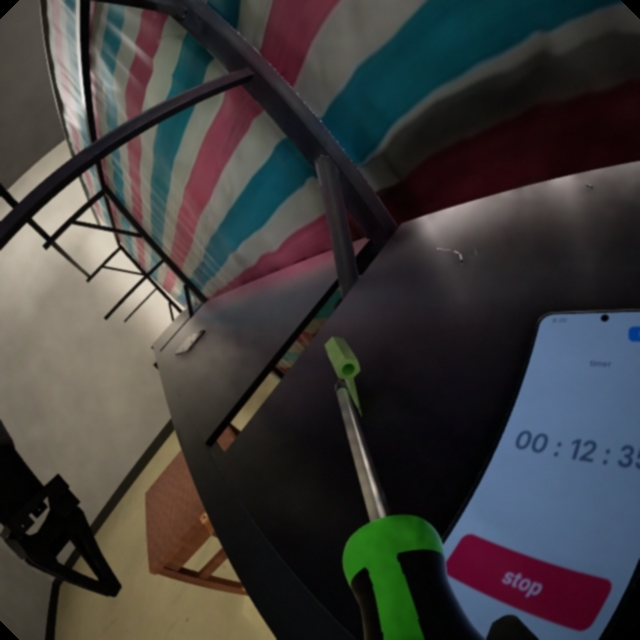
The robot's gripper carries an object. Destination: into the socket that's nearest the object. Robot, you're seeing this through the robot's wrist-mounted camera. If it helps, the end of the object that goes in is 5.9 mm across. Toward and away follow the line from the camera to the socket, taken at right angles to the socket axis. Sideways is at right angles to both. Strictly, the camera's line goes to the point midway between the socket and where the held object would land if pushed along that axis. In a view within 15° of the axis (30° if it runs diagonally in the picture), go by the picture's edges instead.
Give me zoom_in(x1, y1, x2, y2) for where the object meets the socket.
zoom_in(300, 340, 400, 440)
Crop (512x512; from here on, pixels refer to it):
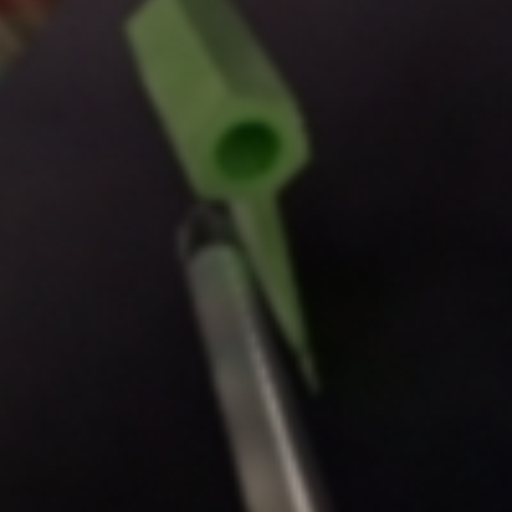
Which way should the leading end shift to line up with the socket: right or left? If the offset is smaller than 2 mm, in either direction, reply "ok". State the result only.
Right
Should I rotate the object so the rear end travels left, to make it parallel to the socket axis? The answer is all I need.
No
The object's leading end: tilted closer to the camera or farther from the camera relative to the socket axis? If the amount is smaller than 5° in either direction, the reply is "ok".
Farther
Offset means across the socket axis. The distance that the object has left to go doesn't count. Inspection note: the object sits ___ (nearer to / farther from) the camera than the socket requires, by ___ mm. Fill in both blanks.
Farther from, 3.2 mm
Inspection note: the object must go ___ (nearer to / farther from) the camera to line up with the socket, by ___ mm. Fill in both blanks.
Nearer to, 3.2 mm
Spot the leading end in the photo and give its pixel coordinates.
(199, 213)
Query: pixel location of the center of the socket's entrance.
(247, 151)
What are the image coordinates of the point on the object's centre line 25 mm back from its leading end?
(228, 310)
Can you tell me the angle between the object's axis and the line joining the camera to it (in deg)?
22
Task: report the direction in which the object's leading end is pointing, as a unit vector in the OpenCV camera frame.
[-0.05, -0.17, 0.98]
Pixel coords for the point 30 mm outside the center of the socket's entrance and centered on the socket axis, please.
(336, 308)
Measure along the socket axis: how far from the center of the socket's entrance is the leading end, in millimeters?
1.6 mm
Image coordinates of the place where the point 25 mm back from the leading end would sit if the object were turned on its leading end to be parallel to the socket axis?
(263, 348)
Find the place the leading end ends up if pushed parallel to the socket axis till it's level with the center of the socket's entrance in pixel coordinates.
(195, 205)
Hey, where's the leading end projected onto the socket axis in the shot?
(252, 158)
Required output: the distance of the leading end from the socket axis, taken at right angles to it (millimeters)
8.3
